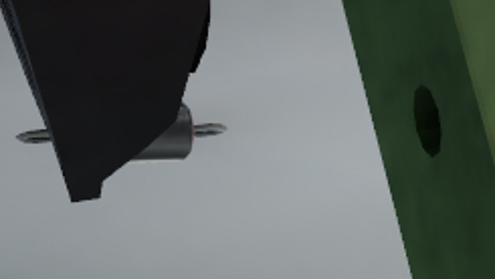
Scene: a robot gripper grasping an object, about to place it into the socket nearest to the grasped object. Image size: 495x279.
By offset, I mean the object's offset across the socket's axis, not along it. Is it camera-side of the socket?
No.
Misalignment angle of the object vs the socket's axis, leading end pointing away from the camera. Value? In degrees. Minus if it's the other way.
3
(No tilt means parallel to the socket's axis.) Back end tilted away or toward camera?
toward
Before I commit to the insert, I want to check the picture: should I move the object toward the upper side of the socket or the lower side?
Move it toward the lower side in the picture.
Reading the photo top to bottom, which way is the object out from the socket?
Toward the top
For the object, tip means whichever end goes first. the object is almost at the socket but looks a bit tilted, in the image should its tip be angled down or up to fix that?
its tip should be angled up.
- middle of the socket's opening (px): [427, 120]
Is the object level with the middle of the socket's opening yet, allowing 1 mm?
no
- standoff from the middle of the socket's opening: 24.6 mm
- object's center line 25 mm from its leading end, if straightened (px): [27, 164]
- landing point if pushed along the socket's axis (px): [406, 98]
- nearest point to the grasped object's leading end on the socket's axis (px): [244, 153]
